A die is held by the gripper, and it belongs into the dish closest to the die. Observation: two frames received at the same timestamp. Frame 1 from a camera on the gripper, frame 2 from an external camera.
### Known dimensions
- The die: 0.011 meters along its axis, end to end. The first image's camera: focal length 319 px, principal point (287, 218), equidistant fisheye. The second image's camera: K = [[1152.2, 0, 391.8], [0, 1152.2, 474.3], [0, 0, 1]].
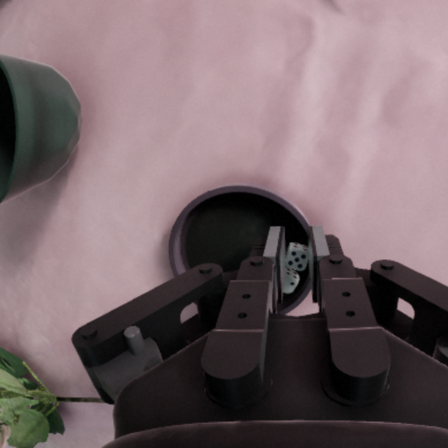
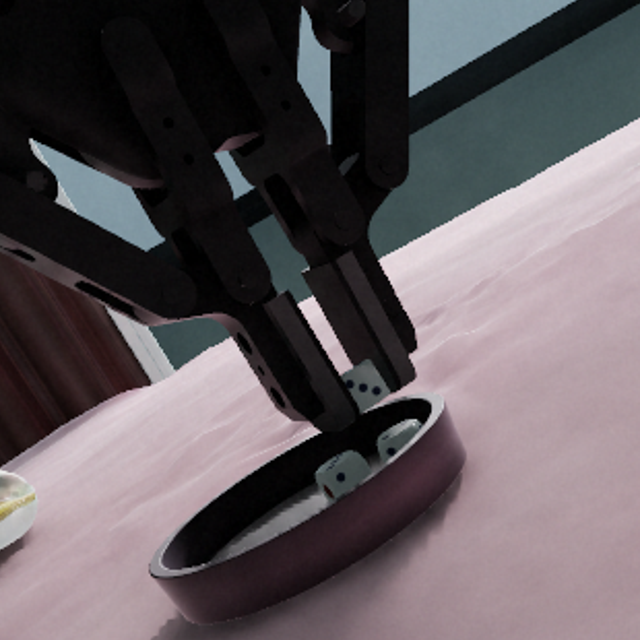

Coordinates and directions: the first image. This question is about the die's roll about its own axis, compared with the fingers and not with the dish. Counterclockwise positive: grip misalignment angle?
-20°
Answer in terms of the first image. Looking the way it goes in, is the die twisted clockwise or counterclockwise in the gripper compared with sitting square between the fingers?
It's twisted clockwise in the gripper.
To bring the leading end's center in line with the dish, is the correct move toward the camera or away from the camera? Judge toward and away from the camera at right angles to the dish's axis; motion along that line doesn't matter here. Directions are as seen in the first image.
away
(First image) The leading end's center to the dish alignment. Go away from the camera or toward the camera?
away
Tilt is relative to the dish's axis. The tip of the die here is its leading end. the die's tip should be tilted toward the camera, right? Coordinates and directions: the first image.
yes
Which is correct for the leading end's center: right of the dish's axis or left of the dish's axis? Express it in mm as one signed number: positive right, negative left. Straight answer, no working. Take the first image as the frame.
28
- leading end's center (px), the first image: (296, 253)
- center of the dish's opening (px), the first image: (241, 261)
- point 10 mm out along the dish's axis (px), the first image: (238, 270)
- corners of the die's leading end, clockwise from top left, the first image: (290, 240), (310, 246), (303, 265), (283, 259)
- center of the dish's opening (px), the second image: (295, 479)
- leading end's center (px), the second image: (373, 404)
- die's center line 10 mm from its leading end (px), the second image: (352, 371)
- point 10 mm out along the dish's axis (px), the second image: (274, 445)
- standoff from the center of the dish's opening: 4 mm
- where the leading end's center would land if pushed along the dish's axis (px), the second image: (380, 416)
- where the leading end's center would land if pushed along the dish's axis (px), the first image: (296, 250)
